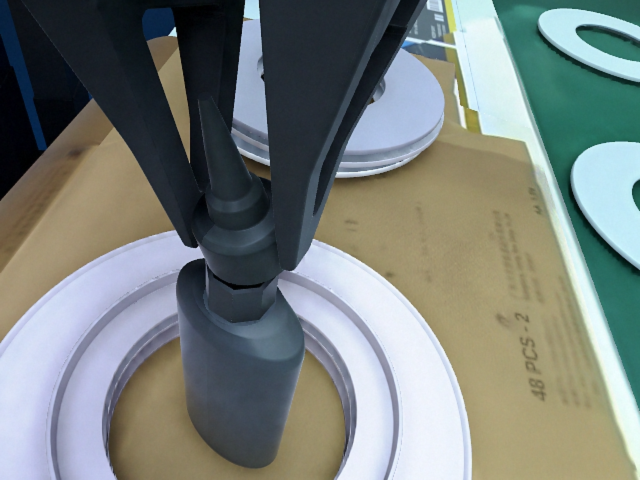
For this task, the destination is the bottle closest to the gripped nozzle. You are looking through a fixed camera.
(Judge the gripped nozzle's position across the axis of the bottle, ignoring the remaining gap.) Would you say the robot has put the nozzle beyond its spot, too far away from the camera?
Yes

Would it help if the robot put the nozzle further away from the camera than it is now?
No

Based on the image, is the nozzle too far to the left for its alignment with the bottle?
No

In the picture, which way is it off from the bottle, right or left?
right

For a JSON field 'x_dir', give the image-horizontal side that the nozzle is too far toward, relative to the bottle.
right

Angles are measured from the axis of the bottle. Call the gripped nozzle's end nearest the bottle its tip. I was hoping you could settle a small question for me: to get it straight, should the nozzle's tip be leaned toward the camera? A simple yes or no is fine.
Yes

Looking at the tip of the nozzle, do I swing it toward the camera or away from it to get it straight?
Toward

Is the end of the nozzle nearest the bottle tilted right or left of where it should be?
right

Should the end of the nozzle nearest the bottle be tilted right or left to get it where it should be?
left

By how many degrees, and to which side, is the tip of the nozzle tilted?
12.8° to the right
